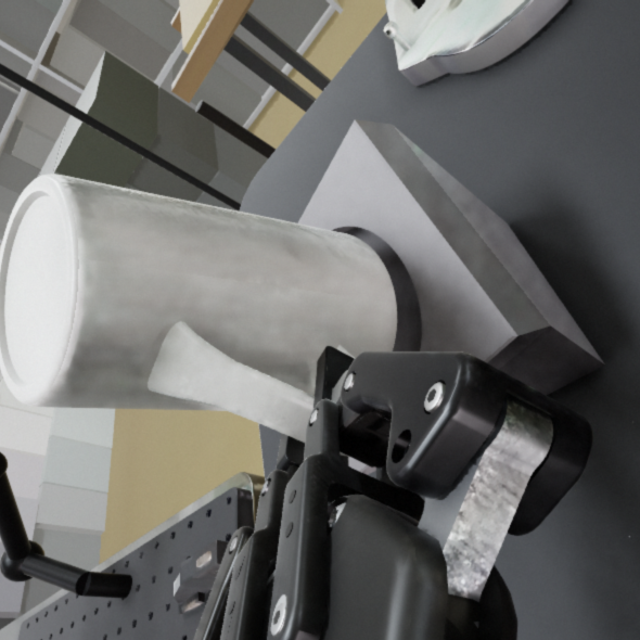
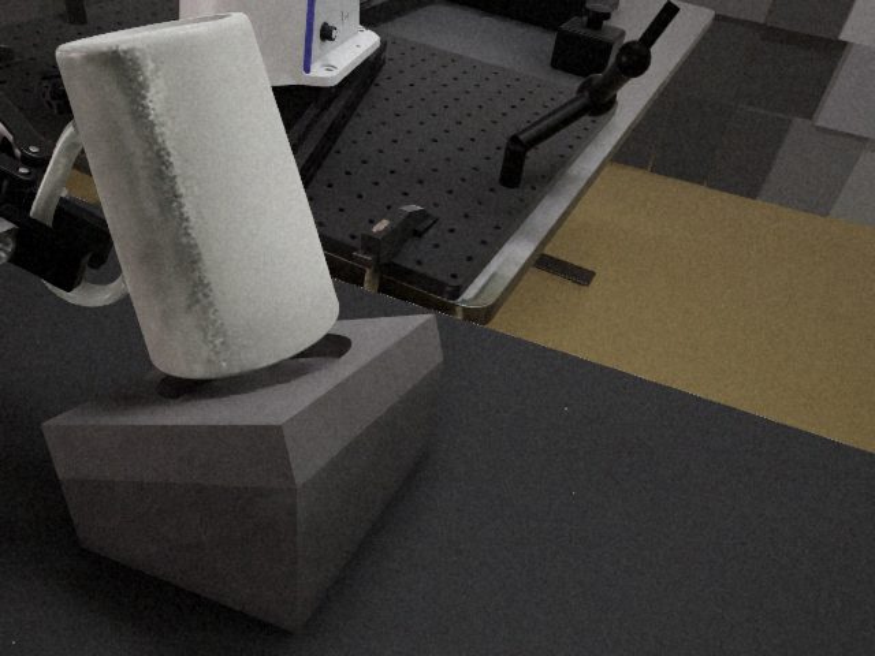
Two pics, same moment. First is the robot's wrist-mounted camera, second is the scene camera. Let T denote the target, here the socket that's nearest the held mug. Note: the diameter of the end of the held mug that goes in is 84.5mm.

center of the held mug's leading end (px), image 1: (326, 322)
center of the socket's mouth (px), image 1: (352, 318)
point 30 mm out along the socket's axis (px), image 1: (303, 327)
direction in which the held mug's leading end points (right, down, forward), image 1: [0.67, 0.05, 0.74]
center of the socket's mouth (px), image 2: (256, 362)
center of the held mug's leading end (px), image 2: (247, 328)
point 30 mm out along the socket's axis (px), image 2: (240, 299)
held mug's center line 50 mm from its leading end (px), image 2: (214, 224)
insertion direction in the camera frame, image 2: [0.17, 0.95, 0.25]
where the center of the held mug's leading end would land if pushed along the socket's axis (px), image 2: (255, 363)
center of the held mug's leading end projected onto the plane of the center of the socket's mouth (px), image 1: (352, 317)
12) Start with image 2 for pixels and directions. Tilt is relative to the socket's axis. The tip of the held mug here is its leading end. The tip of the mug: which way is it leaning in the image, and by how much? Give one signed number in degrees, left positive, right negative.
-3.0°
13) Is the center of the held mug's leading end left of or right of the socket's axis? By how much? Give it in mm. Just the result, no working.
left, 0.3 mm
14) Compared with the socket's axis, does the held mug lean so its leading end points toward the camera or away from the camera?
away
